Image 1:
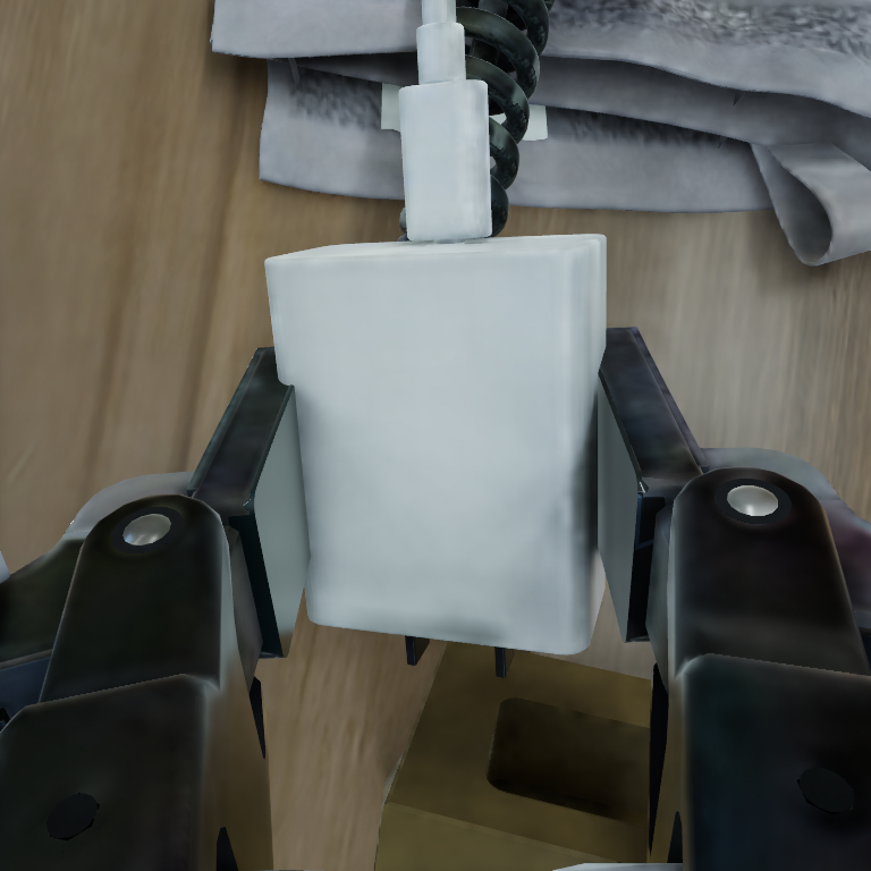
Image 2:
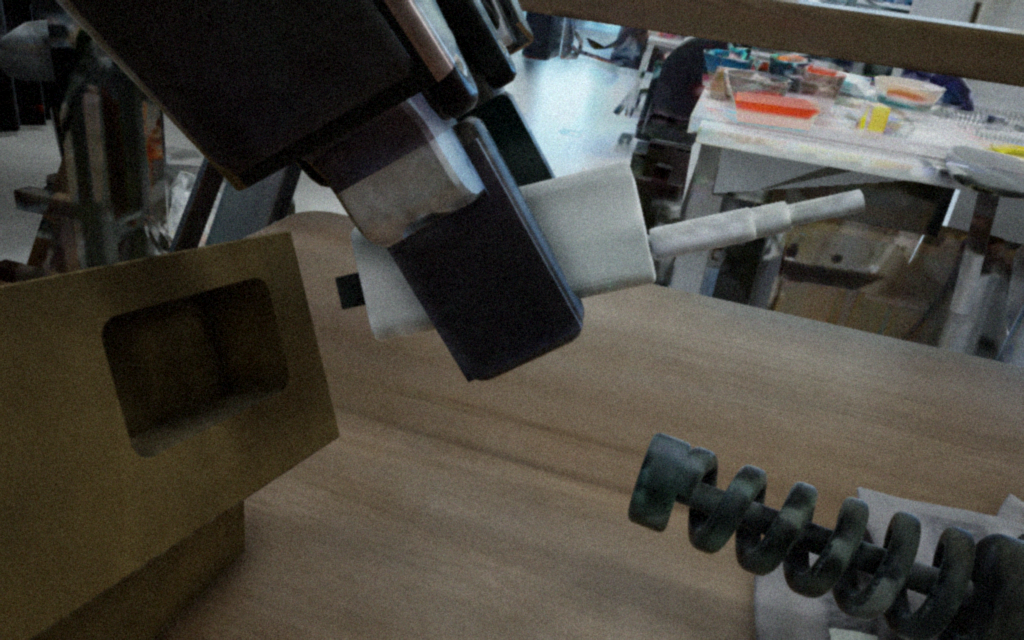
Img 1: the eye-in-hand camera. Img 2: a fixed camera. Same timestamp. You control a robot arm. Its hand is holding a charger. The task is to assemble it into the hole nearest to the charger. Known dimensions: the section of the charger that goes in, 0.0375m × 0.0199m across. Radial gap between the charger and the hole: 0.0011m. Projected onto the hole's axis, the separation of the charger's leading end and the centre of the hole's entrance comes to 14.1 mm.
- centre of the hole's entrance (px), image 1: [627, 768]
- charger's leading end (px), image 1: [461, 660]
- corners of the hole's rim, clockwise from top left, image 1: [501, 693], [756, 752], [787, 863], [481, 786]
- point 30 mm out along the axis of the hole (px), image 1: [672, 581]
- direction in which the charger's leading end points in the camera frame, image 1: [0.06, 0.95, 0.29]
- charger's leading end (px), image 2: [352, 292]
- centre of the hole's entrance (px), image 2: [208, 358]
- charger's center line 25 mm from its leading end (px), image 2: [477, 263]
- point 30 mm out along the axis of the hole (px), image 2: [361, 336]
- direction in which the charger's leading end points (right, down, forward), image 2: [-0.96, 0.21, 0.19]
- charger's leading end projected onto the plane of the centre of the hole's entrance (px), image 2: [291, 302]
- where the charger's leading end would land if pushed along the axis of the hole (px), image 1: [447, 744]
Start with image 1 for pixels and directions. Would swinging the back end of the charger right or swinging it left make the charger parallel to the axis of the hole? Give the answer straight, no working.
right
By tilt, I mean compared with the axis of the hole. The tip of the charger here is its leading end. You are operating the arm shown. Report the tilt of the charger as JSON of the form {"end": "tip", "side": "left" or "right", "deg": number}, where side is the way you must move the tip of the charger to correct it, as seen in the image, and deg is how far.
{"end": "tip", "side": "left", "deg": 11}
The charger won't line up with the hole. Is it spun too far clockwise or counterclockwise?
It's spun 7° too far clockwise.
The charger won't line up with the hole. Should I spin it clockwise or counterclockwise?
Spin it 7° counterclockwise.
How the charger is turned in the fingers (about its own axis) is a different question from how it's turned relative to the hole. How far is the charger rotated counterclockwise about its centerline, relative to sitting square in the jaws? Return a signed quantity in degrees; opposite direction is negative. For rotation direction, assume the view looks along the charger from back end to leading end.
-17
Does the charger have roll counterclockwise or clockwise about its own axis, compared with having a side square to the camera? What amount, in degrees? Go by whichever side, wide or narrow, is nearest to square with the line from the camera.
18 degrees clockwise
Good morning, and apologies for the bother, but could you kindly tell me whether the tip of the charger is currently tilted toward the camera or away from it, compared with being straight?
Away
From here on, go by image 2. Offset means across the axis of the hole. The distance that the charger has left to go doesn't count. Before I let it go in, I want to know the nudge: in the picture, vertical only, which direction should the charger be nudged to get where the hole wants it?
Down
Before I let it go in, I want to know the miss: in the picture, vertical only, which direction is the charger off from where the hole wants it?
Up
